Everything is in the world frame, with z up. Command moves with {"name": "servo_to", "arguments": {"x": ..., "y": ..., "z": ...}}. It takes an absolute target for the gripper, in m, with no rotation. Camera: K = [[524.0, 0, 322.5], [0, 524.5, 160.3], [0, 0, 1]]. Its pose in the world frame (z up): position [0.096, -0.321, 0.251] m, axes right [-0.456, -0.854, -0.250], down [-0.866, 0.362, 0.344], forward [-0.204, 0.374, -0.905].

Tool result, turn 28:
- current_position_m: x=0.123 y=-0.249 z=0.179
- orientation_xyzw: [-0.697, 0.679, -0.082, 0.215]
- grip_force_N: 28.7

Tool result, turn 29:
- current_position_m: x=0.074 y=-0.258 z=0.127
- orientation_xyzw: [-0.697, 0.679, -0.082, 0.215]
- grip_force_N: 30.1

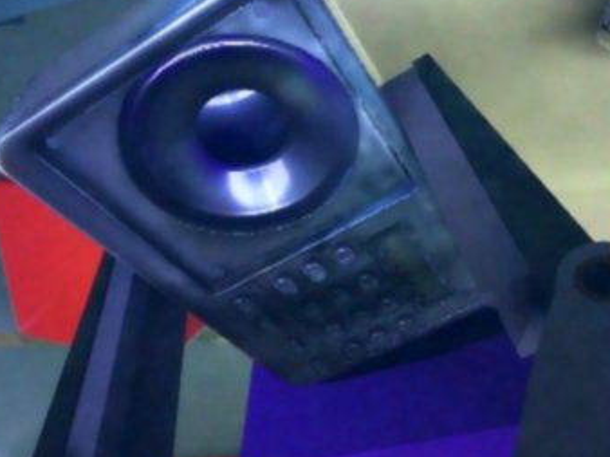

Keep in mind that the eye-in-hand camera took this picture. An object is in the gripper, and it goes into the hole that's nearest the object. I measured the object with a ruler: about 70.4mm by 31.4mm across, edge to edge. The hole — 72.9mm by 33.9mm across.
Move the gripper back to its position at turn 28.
{"name": "servo_to", "arguments": {"x": 0.123, "y": -0.249, "z": 0.179}}
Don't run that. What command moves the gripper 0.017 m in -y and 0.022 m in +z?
{"name": "servo_to", "arguments": {"x": 0.074, "y": -0.275, "z": 0.149}}
